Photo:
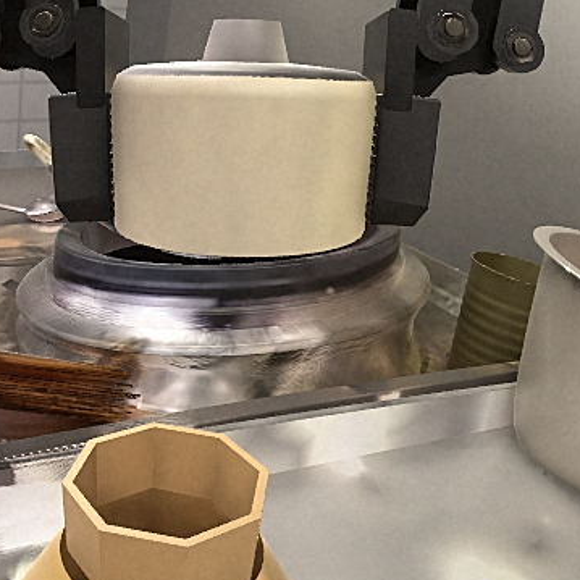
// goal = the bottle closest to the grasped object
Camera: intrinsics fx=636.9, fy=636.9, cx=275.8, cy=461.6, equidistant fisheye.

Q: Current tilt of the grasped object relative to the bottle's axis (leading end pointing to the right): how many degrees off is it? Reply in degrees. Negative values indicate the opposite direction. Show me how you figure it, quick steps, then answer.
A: Leading end at (239, 225)
30 mm back along its center line: (247, 25)
If it were straight, that would be at (267, 28)
The difference has a component of 19.9 px to the left
At about 7.29 px/mm, that's 19.9 / 7.29 = 2.7 mm
Its top leans asin(2.7 / 30) = 5° that way, so its leading end points to the right
Answer: 5
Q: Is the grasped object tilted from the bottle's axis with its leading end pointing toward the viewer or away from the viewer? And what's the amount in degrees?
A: Away, 4°
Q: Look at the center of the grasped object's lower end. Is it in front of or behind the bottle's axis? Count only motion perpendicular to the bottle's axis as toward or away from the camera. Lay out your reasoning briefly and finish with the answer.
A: Leading end at (239, 225), bottle at (167, 476)
Gap along the axis ≈ 34.2 mm
Pushed straight on, it lands at (216, 421)
Its miss has a component of 58.1 px away from the viewer
Scale that way ≈ 3.36 px/mm
Offset = 58.1 / 3.36 = 17.3 mm
Answer: Behind
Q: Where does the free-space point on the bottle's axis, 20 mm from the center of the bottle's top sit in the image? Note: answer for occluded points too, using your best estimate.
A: (176, 353)
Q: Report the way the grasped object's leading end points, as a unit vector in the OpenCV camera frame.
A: [-0.06, 0.79, 0.61]
